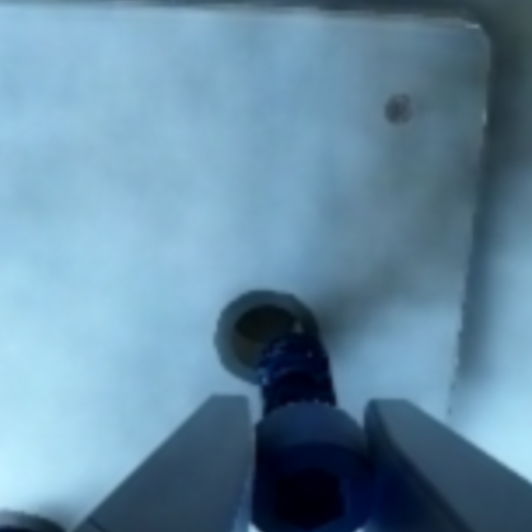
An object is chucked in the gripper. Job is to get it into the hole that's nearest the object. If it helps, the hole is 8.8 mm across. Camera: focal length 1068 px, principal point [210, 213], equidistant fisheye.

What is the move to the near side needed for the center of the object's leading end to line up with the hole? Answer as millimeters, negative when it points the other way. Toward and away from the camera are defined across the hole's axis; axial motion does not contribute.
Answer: 1.6
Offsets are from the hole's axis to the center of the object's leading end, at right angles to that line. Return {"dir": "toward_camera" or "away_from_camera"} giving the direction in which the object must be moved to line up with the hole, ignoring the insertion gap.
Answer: {"dir": "toward_camera"}
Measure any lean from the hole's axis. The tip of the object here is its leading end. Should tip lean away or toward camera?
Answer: away
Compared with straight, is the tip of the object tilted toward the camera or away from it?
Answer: The tip is tilted 5° toward the camera.
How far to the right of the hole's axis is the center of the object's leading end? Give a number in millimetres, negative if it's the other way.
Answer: 2.7
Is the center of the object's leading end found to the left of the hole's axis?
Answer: No
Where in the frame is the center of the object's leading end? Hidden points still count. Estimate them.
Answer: [293, 362]
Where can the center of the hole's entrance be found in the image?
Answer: [267, 339]
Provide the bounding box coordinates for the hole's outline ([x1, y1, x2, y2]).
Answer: [231, 304, 303, 371]
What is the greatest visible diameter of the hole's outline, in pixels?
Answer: 72
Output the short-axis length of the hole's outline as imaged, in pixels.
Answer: 67
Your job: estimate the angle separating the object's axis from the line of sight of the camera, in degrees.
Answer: 28
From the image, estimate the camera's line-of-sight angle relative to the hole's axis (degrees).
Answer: 21
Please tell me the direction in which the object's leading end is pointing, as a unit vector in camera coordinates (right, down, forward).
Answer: [0.01, -0.34, 0.94]
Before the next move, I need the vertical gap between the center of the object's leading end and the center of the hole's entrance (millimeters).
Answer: 4.5
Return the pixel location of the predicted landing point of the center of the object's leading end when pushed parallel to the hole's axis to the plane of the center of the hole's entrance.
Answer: [291, 348]
